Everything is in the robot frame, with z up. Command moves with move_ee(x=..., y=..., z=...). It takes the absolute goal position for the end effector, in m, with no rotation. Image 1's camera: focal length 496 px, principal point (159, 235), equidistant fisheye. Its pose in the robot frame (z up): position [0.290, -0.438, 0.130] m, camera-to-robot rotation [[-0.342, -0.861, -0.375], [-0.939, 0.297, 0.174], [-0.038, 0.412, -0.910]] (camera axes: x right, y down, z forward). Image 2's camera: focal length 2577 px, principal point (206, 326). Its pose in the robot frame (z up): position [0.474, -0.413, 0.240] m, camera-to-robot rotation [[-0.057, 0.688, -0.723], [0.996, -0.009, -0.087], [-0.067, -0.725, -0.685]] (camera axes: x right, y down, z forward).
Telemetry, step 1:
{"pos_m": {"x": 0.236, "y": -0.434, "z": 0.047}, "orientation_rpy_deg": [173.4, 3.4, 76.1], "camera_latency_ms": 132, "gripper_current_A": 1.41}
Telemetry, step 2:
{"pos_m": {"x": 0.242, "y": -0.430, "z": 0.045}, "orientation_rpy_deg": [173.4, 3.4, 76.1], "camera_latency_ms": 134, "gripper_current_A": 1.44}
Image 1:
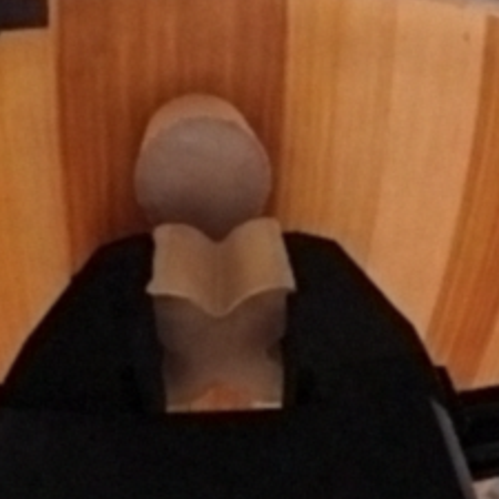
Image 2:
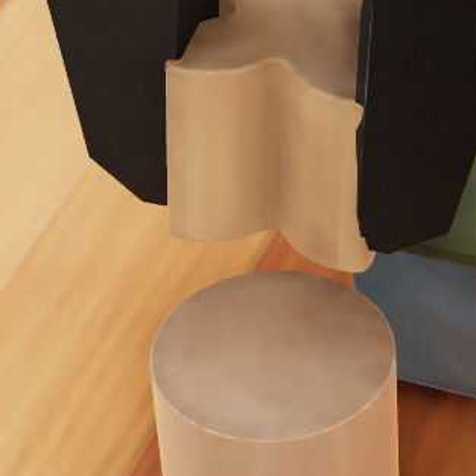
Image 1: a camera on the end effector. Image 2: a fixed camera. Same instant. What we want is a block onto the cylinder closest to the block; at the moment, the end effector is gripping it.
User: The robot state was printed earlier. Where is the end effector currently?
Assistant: {"x": 0.242, "y": -0.430, "z": 0.045}
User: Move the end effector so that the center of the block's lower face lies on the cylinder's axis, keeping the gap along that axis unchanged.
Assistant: move_ee(x=0.258, y=-0.432, z=0.045)
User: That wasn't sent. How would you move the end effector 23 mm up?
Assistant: move_ee(x=0.242, y=-0.430, z=0.068)
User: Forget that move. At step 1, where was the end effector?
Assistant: {"x": 0.236, "y": -0.434, "z": 0.047}
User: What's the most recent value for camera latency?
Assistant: 134 ms
